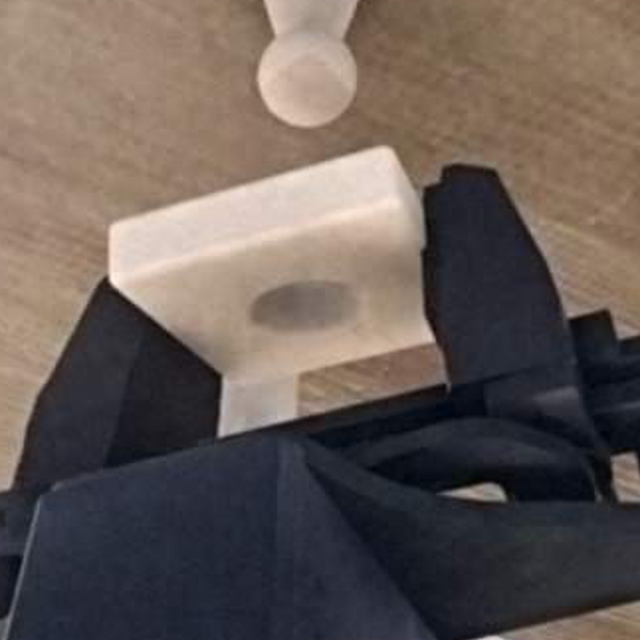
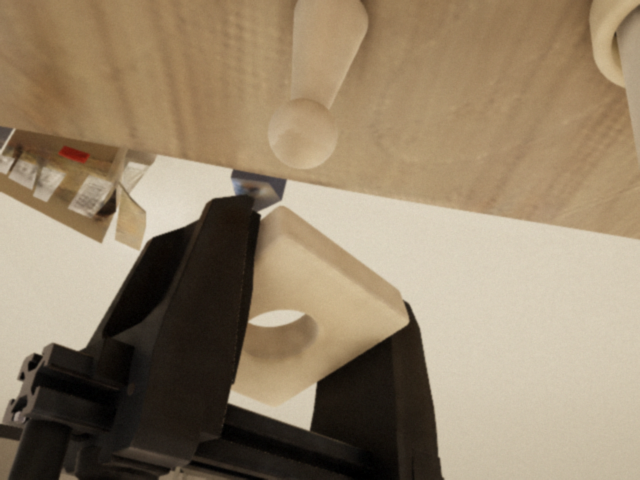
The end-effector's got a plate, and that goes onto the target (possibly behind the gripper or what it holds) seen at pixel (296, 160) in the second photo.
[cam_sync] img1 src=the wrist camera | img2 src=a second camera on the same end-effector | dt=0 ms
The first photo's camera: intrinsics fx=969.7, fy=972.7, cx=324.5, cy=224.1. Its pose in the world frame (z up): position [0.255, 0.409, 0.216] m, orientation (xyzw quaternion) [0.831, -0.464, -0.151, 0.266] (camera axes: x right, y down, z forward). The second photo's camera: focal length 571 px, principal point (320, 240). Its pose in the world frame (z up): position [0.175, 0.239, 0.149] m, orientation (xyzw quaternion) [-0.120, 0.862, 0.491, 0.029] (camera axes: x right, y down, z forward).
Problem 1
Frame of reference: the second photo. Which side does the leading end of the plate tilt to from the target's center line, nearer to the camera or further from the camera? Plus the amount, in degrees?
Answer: further, 18°
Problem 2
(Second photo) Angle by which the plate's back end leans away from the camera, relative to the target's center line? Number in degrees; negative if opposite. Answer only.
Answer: -18
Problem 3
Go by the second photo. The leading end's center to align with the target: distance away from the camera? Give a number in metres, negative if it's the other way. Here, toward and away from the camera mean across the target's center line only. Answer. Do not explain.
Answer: 0.0015
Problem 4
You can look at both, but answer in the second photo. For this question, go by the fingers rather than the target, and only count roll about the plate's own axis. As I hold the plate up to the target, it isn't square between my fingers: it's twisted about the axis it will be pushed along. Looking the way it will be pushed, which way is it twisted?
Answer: Clockwise
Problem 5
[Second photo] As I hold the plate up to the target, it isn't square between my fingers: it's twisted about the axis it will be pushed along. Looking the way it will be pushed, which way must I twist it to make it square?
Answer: Counterclockwise
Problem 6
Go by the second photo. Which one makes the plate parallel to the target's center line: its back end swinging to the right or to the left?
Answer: left
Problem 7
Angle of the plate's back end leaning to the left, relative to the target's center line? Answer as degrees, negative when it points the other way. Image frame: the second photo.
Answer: -16
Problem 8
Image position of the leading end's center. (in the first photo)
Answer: (299, 253)
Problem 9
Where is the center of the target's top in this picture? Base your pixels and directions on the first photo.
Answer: (306, 100)
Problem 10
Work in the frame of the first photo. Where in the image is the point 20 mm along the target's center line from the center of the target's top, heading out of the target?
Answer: (304, 154)
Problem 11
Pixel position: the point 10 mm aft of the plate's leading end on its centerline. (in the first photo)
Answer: (305, 309)
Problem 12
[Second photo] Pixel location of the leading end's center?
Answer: (275, 302)
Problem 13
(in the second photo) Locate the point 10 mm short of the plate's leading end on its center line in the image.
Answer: (279, 336)
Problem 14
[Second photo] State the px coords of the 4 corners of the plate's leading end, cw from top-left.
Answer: (138, 317), (280, 199), (403, 288), (271, 376)
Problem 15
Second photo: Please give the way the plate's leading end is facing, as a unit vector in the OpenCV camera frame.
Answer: [-0.16, -0.69, 0.71]
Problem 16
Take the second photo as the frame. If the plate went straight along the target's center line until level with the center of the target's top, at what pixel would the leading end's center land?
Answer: (308, 159)
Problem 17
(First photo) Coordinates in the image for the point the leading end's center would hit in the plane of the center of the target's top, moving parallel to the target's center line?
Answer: (305, 116)
